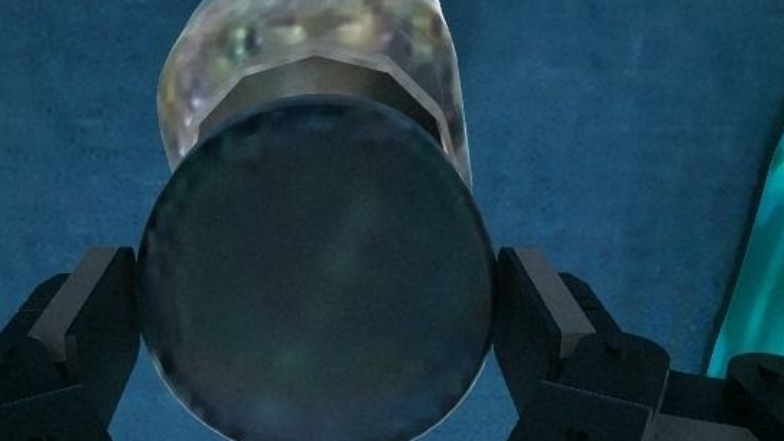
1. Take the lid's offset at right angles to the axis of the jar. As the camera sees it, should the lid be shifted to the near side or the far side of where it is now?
the near side
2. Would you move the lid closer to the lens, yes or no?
Yes
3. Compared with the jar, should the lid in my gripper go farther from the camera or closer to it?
It should go closer to the camera.
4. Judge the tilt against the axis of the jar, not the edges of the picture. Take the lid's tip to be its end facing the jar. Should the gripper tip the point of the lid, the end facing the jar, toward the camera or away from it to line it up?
Toward the camera
